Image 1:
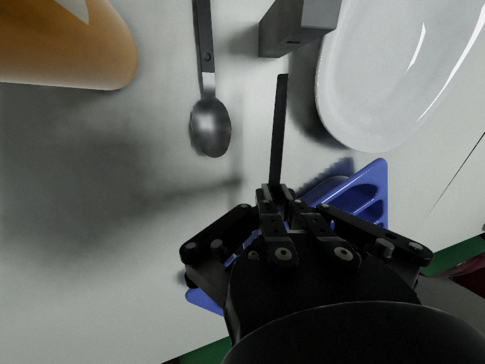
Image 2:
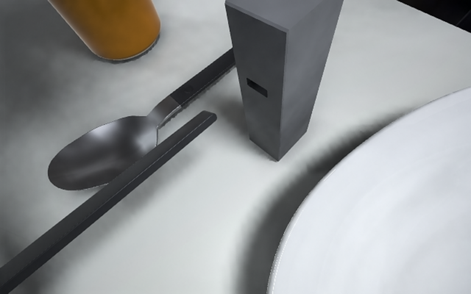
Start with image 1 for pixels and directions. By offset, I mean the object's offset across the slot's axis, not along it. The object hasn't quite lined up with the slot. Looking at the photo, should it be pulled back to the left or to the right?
It should be pulled back to the right.

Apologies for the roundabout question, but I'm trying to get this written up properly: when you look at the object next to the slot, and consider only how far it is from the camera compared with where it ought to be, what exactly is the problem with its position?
It's too close to the camera

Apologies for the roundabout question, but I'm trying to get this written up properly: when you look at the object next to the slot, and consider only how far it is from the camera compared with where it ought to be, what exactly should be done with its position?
Move it farther from the camera

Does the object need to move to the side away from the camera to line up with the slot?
Yes

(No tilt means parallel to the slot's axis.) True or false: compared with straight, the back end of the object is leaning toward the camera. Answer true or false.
true

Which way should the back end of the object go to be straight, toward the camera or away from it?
Away from the camera, by 4°.
